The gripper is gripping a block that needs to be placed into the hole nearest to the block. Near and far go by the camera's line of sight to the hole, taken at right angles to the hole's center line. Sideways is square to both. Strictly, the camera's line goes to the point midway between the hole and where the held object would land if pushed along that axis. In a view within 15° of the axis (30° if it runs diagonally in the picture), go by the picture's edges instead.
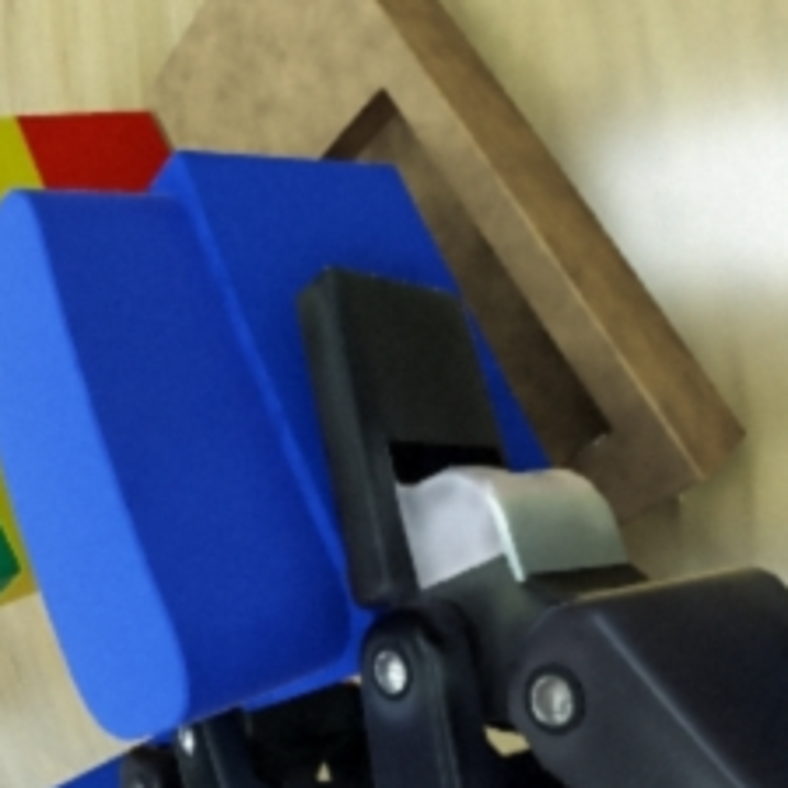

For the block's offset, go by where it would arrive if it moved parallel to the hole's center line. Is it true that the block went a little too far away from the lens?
No
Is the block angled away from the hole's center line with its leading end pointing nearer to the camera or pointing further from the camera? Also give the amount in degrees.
nearer, 1°
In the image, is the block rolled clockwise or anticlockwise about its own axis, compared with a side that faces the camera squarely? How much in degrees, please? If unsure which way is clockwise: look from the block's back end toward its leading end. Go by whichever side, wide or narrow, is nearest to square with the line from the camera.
anticlockwise, 18°
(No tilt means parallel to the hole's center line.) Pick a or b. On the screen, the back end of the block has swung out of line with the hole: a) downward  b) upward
b
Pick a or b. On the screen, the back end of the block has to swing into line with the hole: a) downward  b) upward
a
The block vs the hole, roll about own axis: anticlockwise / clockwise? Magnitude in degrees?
clockwise, 1°
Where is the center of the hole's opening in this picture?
[426, 307]
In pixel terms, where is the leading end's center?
[419, 398]
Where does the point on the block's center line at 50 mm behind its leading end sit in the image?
[113, 456]
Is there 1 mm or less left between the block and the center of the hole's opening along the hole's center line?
no
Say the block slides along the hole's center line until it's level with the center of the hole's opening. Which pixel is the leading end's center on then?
[468, 376]
